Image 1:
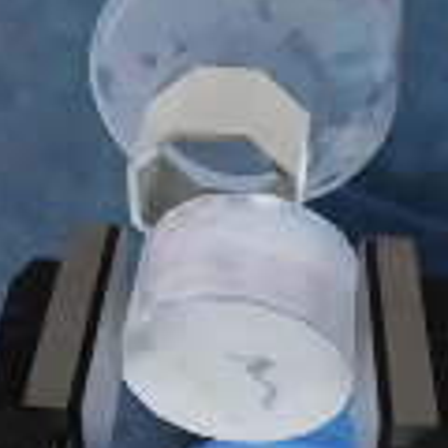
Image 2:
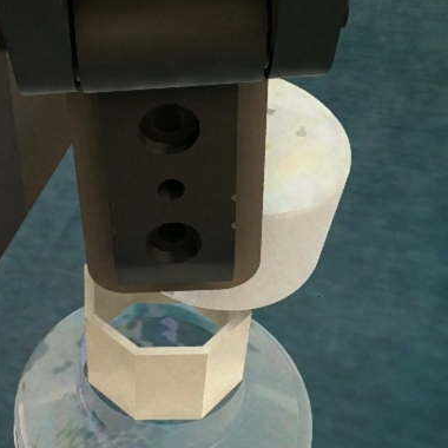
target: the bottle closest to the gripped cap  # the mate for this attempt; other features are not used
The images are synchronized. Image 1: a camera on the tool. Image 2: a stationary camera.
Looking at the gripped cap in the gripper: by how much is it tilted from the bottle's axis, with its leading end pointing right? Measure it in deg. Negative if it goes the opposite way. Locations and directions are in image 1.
-1.0

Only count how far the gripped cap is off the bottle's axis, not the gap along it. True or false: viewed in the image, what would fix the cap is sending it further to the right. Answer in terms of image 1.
False

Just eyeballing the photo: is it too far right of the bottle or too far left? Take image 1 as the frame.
It's too far right.

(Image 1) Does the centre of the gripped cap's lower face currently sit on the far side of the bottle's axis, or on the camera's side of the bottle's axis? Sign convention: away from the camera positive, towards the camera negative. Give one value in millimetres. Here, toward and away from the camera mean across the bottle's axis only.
6.6

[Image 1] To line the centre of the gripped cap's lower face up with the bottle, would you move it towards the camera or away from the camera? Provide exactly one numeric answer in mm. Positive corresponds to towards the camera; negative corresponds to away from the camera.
6.6

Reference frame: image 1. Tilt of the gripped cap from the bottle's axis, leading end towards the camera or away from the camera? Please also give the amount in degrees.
towards, 6.1°

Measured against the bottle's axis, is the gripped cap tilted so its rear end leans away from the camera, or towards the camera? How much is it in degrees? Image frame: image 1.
away, 6.1°

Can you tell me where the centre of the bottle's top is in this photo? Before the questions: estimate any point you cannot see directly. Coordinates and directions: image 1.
[210, 202]

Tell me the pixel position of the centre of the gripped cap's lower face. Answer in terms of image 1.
[252, 266]

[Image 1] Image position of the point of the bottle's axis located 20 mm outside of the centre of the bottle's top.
[189, 291]

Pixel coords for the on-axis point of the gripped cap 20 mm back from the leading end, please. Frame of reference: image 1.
[235, 371]

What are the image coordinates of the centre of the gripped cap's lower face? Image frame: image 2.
[212, 233]

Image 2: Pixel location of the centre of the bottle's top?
[165, 288]

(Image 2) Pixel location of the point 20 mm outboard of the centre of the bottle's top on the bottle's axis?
[167, 197]

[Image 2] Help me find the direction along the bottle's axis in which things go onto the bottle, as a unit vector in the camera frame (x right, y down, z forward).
[0.07, 0.73, 0.68]

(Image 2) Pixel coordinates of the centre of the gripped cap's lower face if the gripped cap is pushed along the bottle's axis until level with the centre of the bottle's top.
[210, 255]

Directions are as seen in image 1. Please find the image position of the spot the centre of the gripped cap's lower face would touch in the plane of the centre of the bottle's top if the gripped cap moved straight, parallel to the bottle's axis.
[255, 245]

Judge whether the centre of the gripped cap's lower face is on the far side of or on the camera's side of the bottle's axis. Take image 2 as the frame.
far side

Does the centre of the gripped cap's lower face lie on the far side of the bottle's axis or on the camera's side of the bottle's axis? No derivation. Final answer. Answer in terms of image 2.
far side

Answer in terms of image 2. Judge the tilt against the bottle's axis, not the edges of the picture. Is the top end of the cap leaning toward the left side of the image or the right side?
Right side

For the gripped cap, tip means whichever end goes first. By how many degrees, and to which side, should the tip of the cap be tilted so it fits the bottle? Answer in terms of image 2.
6.1° to the right
